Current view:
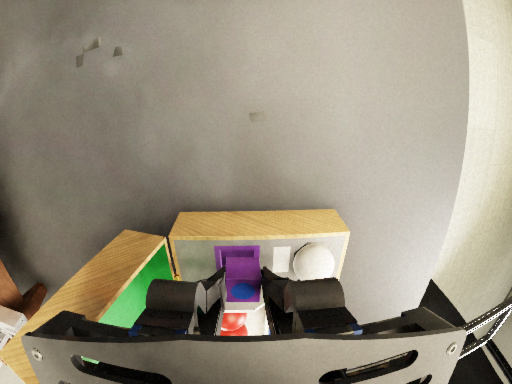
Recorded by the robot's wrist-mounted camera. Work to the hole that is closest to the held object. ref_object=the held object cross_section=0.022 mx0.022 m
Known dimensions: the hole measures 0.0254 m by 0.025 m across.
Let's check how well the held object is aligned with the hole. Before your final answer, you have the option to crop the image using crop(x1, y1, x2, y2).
crop(190, 210, 290, 310)
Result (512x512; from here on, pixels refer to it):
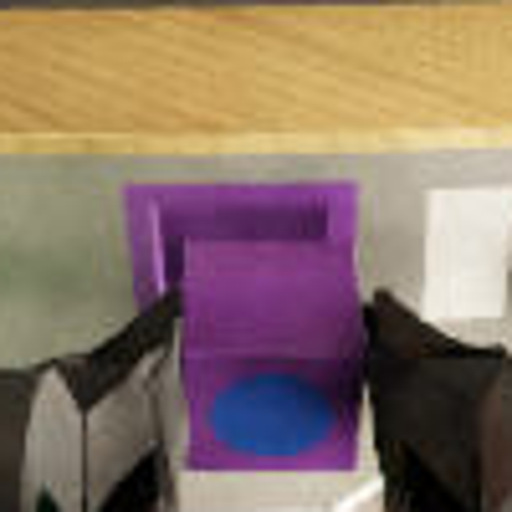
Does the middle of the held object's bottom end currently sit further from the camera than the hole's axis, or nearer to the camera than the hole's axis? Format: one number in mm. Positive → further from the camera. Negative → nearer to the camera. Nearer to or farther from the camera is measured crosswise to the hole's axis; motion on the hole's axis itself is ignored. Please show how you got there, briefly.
Leading end at (270, 301), hole at (244, 273)
Gap along the axis ≈ 9.6 mm
Pushed straight in, it lands at (270, 257)
Its miss has a component of 16.1 px nearer to the camera
Scale that way ≈ 5.4 px/mm
Offset = 16.1 / 5.4 = 3.0 mm
Answer: -3.0
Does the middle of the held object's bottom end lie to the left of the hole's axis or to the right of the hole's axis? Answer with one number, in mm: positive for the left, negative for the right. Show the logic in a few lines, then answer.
Leading end at (270, 301), hole at (244, 273)
Gap along the axis ≈ 9.6 mm
Pushed straight in, it lands at (270, 257)
Its miss has a component of 25.8 px to the right
Scale that way ≈ 7.05 px/mm
Offset = 25.8 / 7.05 = 3.7 mm
Answer: -3.7
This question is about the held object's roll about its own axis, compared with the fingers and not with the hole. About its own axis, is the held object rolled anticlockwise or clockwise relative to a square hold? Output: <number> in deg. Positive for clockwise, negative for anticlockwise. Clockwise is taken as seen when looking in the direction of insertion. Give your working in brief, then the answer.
Across its leading end, its midline runs from (188, 300) to (351, 301)
Square in the fingers, that would run from (188, 301) to (351, 300)
So it's rolled about 1° clockwise
Answer: +1
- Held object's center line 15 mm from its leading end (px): (271, 377)
